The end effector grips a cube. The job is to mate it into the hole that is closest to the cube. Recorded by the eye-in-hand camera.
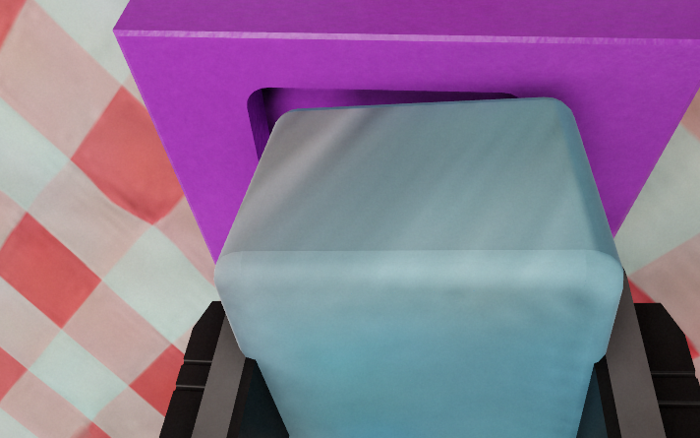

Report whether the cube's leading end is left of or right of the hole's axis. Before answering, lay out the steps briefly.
Leading end at (422, 215), hole at (382, 189)
Gap along the axis ≈ 10.9 mm
Pushed straight in, it lands at (423, 175)
Its miss has a component of 39.6 px right
Scale that way ≈ 4.63 px/mm
Offset = 39.6 / 4.63 = 8.6 mm
Answer: Right

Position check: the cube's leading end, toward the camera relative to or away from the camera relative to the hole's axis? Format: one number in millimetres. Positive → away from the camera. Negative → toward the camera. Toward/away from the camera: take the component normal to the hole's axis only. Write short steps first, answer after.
Leading end at (422, 215), hole at (382, 189)
Gap along the axis ≈ 10.9 mm
Pushed straight in, it lands at (423, 175)
Its miss has a component of 15.5 px toward the camera
Scale that way ≈ 3.09 px/mm
Offset = 15.5 / 3.09 = 5.0 mm
Answer: -5.0

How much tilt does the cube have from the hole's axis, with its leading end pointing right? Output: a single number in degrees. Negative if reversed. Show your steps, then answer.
Leading end at (422, 215)
30 mm back along its center line: (417, 338)
If it were straight, that would be at (422, 355)
The difference has a component of 6.8 px left
At about 6.11 px/mm, that's 6.8 / 6.11 = 1.1 mm
Its rear end leans asin(1.1 / 30) = 2° that way, so its leading end points right
Answer: 2

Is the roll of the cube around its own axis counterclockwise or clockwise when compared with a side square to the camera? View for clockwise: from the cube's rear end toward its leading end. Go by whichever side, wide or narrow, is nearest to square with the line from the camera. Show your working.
Across its leading end, its midline runs from (297, 217) to (558, 213)
Square to the camera, that would run from (295, 210) to (556, 221)
So it's rolled about 5° counterclockwise
Answer: Counterclockwise

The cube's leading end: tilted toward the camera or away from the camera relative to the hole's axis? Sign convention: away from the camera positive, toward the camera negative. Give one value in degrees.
10

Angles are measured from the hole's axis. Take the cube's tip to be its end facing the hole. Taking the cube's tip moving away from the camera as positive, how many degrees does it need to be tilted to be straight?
-10°

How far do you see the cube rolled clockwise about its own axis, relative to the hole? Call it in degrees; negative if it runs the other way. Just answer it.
-6

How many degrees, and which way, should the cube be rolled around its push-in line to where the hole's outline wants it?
6° clockwise.

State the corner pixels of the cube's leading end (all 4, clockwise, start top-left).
(268, 105), (577, 90), (544, 301), (318, 299)

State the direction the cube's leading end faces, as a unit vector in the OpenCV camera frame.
[0.11, -0.67, 0.73]

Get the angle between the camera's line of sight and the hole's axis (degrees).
49°

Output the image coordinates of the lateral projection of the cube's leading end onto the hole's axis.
(380, 229)
